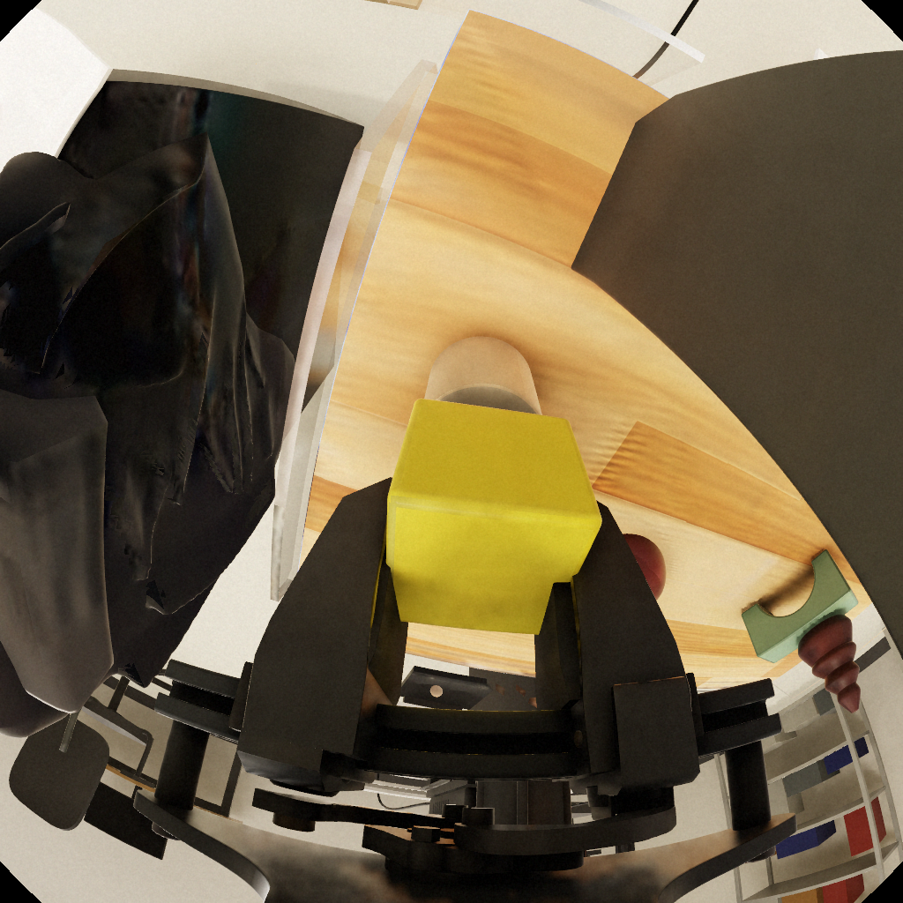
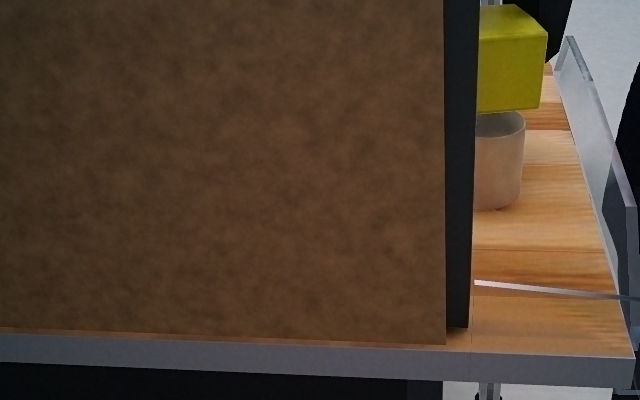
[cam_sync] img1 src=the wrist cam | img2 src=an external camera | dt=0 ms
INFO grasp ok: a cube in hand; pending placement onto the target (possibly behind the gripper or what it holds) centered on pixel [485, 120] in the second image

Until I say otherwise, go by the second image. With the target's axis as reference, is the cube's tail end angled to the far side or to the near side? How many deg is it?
Near side, 1°
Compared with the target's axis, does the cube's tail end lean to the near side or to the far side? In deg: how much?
Near side, 1°
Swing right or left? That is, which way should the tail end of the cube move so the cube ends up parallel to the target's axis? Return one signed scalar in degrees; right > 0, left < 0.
-1
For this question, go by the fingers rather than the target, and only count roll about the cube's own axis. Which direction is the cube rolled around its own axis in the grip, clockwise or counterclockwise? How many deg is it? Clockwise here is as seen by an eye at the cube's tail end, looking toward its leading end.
Clockwise, 8°
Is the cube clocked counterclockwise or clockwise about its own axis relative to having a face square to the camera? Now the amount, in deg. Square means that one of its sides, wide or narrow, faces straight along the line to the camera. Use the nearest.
Counterclockwise, 19°
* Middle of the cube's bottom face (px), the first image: (481, 469)
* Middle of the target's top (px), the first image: (481, 443)
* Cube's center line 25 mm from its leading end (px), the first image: (481, 564)
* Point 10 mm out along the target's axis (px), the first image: (481, 471)
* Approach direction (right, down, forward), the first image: [0.05, -0.58, 0.81]
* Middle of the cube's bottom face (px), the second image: (487, 95)
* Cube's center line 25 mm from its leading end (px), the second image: (492, 29)
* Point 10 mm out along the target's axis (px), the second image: (487, 94)
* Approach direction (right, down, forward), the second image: [0.04, 0.86, 0.51]
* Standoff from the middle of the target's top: 9.6 mm
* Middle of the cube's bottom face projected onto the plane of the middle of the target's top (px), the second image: (485, 119)
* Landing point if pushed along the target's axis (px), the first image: (481, 443)
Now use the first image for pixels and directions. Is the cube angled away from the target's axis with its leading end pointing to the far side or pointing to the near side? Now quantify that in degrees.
Far side, 1°
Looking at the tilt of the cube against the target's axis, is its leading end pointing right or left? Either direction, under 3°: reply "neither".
neither
